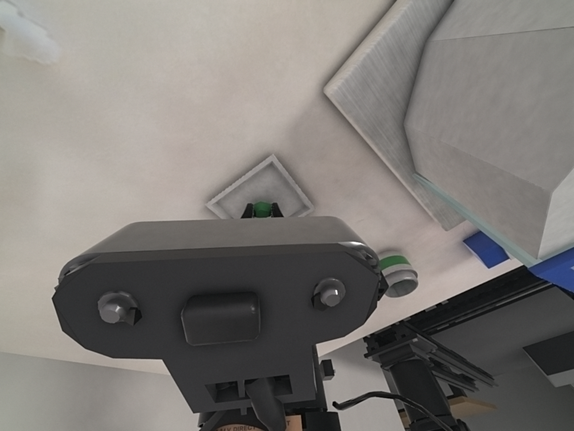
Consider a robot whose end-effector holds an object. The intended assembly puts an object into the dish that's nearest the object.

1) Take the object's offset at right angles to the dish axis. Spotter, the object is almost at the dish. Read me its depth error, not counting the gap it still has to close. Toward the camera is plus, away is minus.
+3 mm
